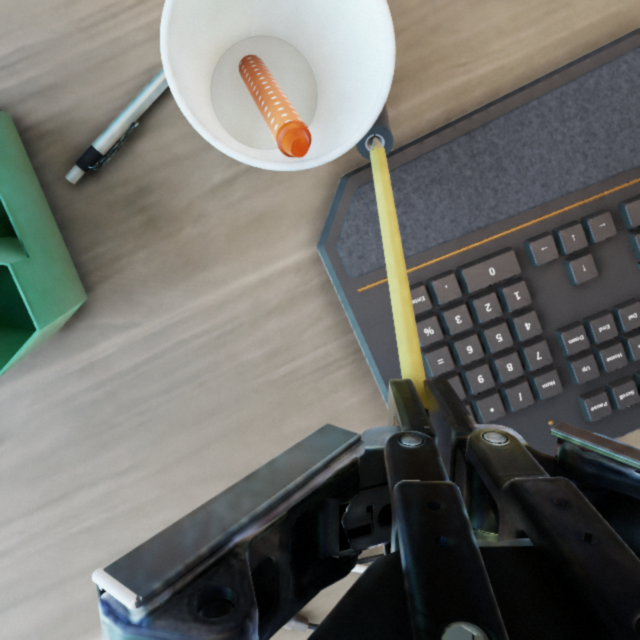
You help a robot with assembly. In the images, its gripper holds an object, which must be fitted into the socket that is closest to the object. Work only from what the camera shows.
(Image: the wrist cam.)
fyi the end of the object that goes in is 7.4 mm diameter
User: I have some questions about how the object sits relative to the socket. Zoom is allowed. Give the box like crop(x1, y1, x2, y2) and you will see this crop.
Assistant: crop(320, 70, 420, 170)
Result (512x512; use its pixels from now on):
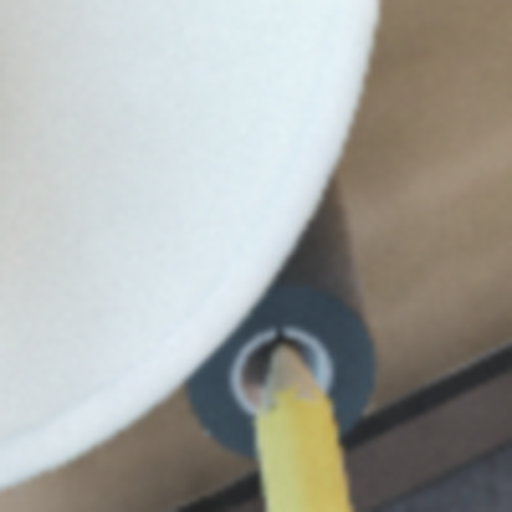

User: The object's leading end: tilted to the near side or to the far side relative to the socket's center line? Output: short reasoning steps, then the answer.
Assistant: If it were straight, the object would be seen about 27° from end-on
It's seen about 30° from end-on
Its rear end leans 30 - 27 = 3° to the far side, so its leading end points to the near side
So: near side

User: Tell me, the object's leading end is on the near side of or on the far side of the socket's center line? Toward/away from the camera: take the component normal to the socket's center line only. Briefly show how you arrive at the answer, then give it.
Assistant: Leading end at (280, 332), socket at (281, 376)
Gap along the axis ≈ 5.8 mm
Pushed straight in, it lands at (276, 304)
Its miss has a component of 71.7 px to the near side
Scale that way ≈ 9.56 px/mm
Offset = 71.7 / 9.56 = 7.5 mm
So: near side

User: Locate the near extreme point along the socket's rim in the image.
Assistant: (275, 337)

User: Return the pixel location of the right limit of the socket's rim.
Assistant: (323, 367)

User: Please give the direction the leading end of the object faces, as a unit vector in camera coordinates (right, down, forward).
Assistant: [-0.02, -0.75, 0.67]
